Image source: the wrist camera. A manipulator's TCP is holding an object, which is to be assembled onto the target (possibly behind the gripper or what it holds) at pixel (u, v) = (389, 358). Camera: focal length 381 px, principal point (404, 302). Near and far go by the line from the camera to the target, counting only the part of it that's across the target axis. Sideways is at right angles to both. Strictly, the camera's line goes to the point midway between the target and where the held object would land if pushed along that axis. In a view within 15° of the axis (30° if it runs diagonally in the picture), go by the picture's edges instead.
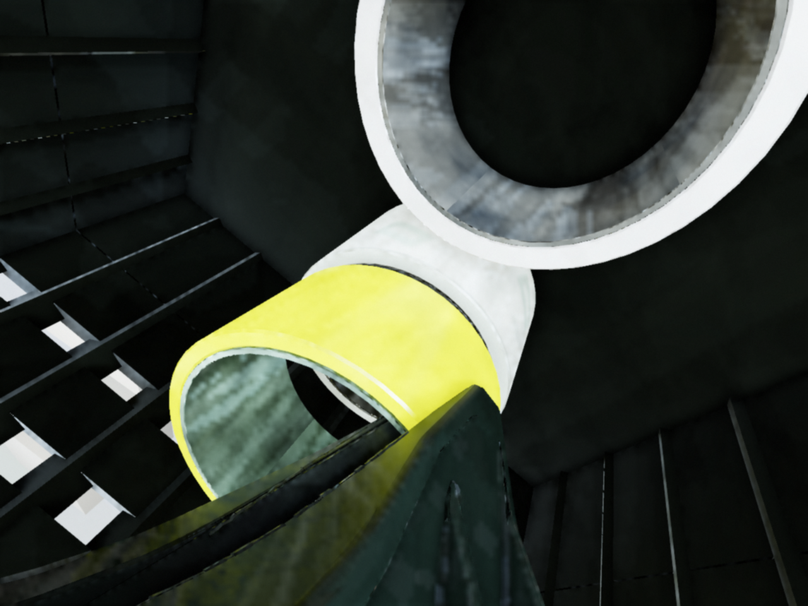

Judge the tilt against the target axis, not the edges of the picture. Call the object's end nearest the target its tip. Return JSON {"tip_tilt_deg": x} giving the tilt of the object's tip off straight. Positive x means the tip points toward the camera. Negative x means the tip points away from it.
{"tip_tilt_deg": -9}

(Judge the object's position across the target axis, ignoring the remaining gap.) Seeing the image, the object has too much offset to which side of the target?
The right

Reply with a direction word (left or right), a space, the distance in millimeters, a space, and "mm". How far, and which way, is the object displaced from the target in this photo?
right 1 mm

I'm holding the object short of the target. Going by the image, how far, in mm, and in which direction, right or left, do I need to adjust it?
1 mm, left
